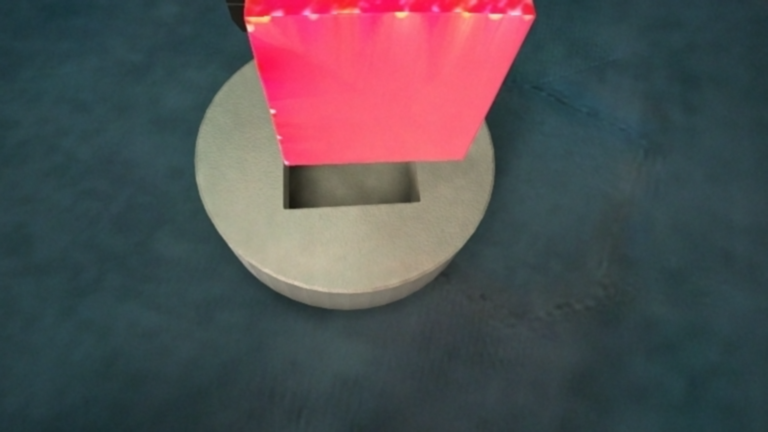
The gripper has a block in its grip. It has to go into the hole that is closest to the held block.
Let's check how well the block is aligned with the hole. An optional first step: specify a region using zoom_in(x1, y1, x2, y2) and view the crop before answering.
zoom_in(180, 0, 610, 430)
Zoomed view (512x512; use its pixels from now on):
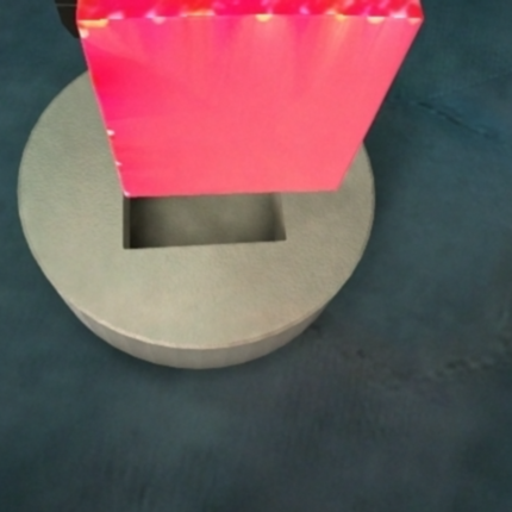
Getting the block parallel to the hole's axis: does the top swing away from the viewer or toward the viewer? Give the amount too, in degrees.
2° away
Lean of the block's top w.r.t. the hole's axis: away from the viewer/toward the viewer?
toward
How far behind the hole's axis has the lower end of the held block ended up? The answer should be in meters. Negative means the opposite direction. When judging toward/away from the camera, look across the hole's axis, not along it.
-0.0106
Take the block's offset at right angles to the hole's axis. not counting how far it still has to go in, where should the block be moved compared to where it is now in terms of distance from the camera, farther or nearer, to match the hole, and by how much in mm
farther, 10.6 mm
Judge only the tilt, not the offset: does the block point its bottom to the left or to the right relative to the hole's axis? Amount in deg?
0°
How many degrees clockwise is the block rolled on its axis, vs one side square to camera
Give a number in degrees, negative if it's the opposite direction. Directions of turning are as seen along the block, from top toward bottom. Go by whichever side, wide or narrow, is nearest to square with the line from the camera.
-9
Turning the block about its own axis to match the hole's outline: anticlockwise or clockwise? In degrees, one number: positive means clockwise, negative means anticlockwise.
-1
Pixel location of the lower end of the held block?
[227, 104]
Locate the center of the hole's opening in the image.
[202, 173]
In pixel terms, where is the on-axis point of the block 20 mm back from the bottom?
[231, 62]
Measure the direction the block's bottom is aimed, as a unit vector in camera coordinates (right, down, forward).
[-0.09, 0.36, 0.93]
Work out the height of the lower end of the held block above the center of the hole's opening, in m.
0.0611
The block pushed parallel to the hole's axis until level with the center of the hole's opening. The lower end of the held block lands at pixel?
[218, 194]
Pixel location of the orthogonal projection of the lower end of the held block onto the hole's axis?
[204, 78]
